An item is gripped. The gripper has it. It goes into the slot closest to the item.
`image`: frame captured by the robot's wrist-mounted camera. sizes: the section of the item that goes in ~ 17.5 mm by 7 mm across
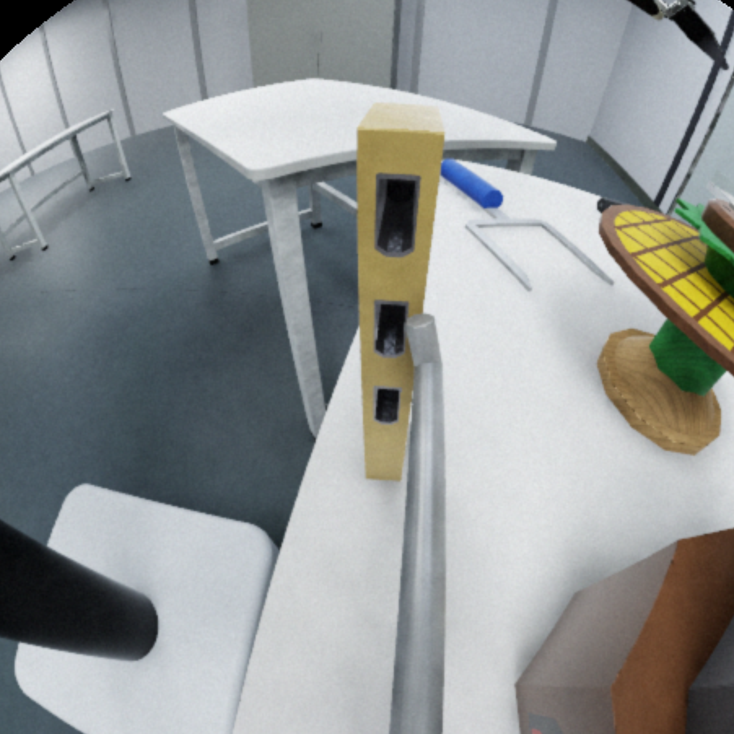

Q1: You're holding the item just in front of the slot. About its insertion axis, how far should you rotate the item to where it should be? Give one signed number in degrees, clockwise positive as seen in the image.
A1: +15.2°

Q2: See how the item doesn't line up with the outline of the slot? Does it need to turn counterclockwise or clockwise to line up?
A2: clockwise

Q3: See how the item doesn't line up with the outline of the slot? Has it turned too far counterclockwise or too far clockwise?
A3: counterclockwise

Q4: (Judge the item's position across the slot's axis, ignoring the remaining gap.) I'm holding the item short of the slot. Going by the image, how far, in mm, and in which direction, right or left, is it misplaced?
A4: 9.4 mm, right

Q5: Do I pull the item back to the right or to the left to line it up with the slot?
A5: left

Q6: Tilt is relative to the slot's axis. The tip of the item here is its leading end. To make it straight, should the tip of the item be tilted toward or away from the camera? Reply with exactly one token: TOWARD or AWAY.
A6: TOWARD

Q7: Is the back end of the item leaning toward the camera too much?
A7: Yes
